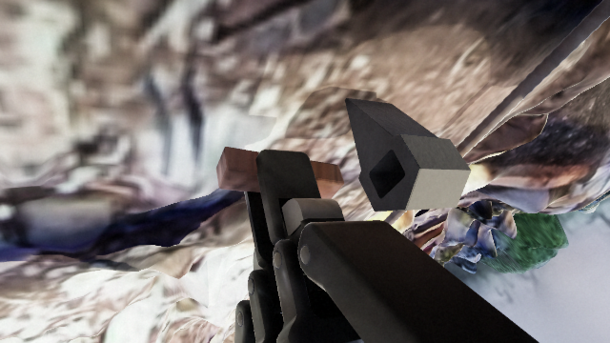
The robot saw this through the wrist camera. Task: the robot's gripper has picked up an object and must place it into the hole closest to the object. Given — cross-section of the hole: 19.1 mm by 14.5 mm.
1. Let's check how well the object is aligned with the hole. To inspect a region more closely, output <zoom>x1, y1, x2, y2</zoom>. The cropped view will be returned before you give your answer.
<zoom>230, 20, 500, 290</zoom>
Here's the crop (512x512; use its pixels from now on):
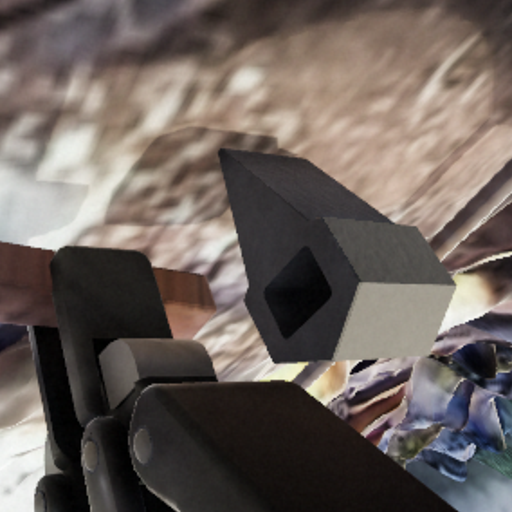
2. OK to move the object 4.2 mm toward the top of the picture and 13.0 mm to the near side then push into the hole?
Not yet. Tilt the object's tail end 6 degrees toward the bottom of the picture and 4 degrees to the near side, pivoting on its leading end. Roll it 3 degrees counterclockwise, as seen from its tail end. Then make that move, and push it straight in.
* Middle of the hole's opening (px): (295, 293)
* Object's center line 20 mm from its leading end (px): (125, 301)
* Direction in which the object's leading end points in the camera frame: [0.87, 0.11, 0.47]
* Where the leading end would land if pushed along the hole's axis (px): (257, 310)
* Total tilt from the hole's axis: 7 degrees
